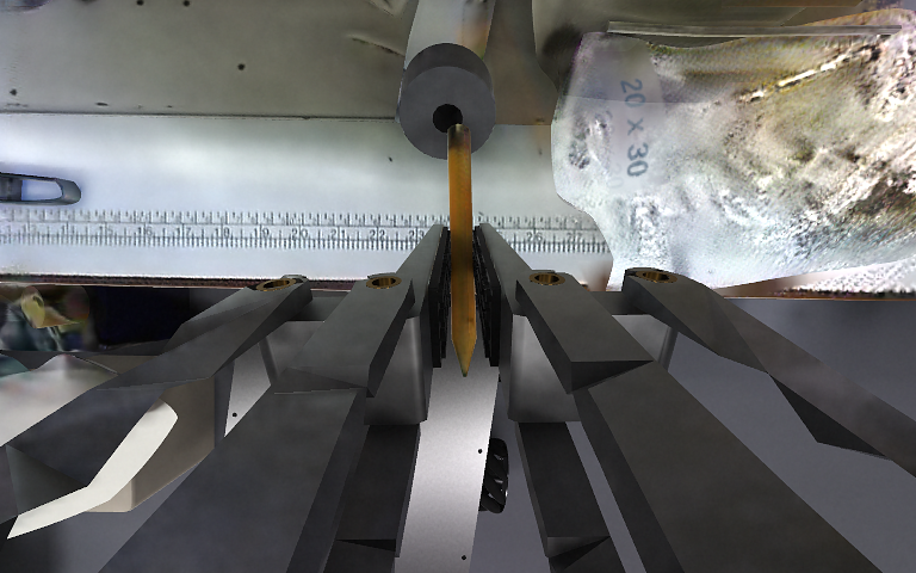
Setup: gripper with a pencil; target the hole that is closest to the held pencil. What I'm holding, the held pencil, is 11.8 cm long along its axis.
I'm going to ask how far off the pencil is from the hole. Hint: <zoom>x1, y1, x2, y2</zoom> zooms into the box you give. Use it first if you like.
<zoom>370, 80, 510, 220</zoom>
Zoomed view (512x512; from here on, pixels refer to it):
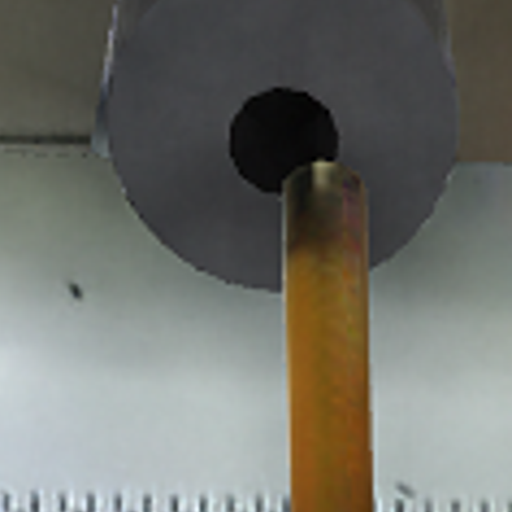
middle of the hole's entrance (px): x=283, y=144
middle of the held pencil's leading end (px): x=323, y=185
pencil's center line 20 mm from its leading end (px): x=326, y=314
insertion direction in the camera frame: [-0.02, -0.87, 0.49]
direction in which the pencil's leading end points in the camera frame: [-0.02, -0.97, 0.23]
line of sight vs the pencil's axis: 49°
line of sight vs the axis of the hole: 32°
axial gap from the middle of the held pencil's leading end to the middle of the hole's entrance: 8.7 mm
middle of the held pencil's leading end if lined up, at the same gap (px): x=284, y=182
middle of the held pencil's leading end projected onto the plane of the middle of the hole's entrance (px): x=321, y=147
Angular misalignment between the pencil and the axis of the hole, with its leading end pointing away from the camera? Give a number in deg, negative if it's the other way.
-16
